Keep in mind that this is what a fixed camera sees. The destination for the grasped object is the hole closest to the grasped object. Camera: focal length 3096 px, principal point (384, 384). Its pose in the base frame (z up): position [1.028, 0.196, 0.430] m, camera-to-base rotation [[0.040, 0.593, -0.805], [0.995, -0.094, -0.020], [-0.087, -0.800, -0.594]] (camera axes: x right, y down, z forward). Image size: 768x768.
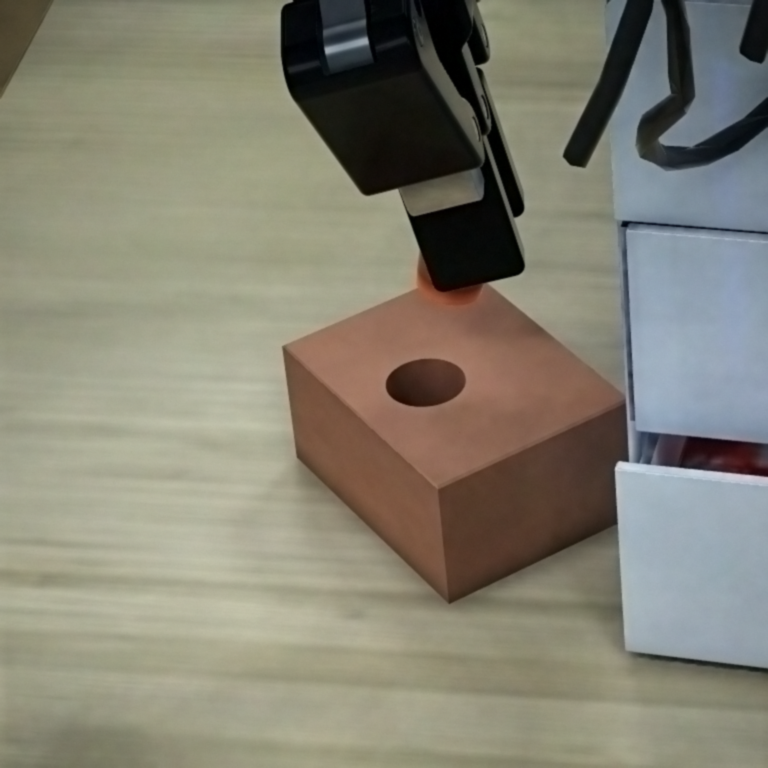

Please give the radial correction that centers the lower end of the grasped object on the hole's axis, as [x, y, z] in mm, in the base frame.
[7.3, -7.4, 0.0]

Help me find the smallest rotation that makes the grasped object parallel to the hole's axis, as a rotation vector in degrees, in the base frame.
[15, -1, 0]

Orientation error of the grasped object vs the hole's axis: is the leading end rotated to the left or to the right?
Left

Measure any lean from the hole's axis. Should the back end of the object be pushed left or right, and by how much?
Left, 15°

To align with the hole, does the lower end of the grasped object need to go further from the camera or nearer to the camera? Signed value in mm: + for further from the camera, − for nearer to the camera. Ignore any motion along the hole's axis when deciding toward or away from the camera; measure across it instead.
-7

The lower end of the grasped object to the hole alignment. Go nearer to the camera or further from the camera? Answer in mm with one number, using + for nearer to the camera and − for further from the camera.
7

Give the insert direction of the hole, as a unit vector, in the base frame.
[0.00, 0.00, -1.00]

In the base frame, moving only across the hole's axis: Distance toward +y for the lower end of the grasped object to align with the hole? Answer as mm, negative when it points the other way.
-7
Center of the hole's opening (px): (425, 382)
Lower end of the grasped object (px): (448, 286)
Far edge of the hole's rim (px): (423, 358)
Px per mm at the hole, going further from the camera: 2.5
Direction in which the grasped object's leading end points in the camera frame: [-0.17, 0.79, 0.59]

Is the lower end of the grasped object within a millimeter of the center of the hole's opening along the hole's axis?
No
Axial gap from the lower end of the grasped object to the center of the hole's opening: 22 mm
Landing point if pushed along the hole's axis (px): (455, 361)
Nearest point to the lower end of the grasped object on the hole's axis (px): (418, 307)
